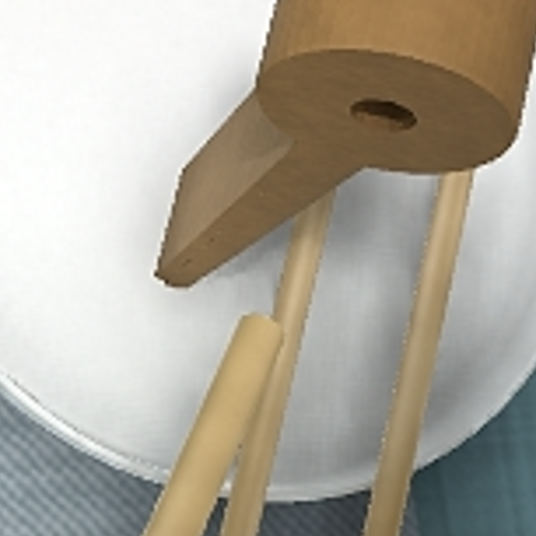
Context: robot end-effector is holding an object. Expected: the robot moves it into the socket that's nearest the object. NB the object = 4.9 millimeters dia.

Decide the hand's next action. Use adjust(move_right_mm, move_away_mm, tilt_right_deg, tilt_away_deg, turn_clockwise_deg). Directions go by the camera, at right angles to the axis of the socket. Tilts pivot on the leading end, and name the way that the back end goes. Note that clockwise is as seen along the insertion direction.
adjust(6.9, 2.6, 8, 14, 0)

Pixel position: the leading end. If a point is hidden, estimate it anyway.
(263,326)

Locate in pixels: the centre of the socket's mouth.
(383,115)

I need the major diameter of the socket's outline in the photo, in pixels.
67 px

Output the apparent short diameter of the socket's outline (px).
30 px

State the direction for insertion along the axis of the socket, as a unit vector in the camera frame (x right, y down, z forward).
[0.25, -0.94, 0.24]

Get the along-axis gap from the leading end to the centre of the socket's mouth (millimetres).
26.2 mm

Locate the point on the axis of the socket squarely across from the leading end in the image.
(329,349)

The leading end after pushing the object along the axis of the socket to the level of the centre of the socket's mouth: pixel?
(320,90)

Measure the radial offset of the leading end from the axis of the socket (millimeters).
7.3 mm
